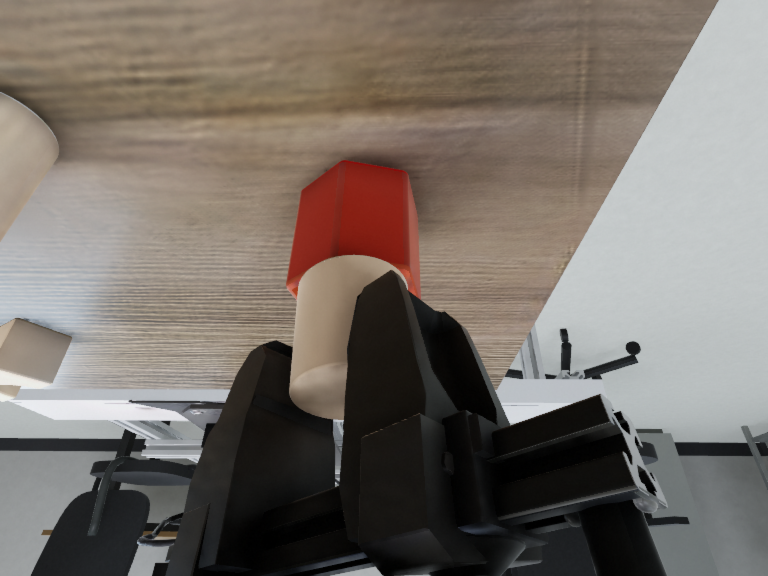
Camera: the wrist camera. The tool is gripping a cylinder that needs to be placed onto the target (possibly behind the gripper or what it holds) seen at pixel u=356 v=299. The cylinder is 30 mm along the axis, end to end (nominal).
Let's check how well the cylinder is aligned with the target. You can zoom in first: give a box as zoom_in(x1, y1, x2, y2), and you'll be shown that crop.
zoom_in(170, 120, 530, 480)
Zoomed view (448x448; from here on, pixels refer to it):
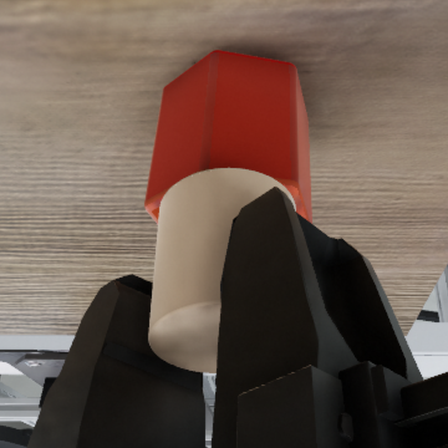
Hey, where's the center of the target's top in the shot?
(232, 223)
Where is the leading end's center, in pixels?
(228, 213)
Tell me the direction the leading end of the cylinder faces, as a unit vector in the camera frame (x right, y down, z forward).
[-0.06, -0.78, 0.63]
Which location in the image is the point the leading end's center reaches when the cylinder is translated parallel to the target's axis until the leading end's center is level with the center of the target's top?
(229, 187)
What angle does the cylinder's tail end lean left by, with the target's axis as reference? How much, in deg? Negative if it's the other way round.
-3
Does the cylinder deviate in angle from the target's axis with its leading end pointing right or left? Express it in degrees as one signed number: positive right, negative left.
-3
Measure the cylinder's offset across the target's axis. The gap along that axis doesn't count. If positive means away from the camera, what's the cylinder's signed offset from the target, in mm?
-15.5 mm
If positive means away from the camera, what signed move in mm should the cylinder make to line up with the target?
+15.5 mm
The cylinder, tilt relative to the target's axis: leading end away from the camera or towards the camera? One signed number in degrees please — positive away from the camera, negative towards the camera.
7
